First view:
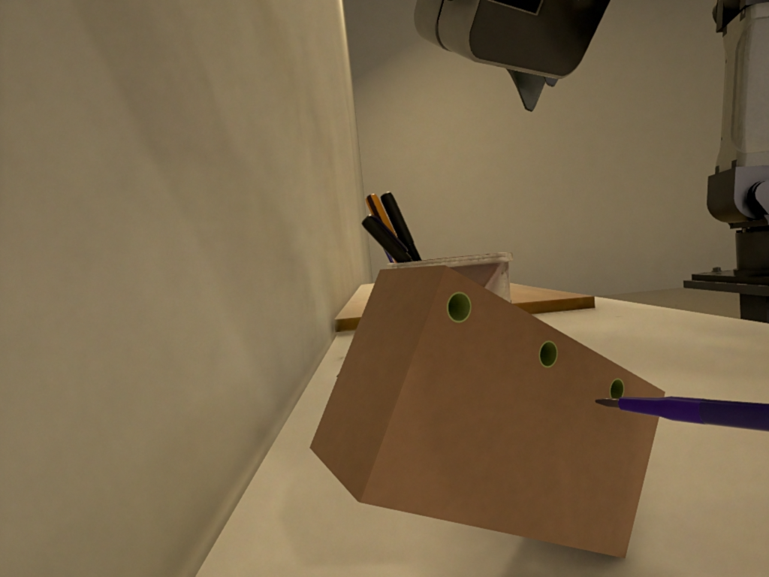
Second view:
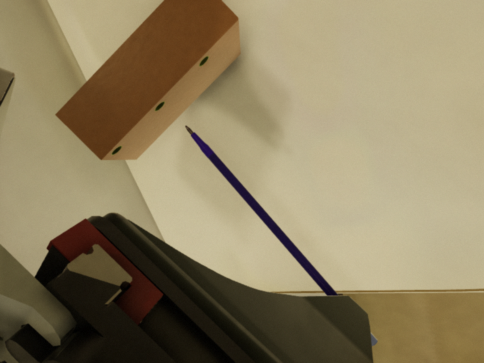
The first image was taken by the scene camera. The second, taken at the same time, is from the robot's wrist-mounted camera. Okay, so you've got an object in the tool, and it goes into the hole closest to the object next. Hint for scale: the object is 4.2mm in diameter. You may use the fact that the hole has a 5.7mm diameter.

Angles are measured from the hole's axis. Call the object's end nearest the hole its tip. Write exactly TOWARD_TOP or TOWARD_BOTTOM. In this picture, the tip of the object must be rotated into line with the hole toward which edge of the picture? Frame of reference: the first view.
TOWARD_TOP
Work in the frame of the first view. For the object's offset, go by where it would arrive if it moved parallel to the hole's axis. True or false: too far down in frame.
True
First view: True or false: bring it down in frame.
False
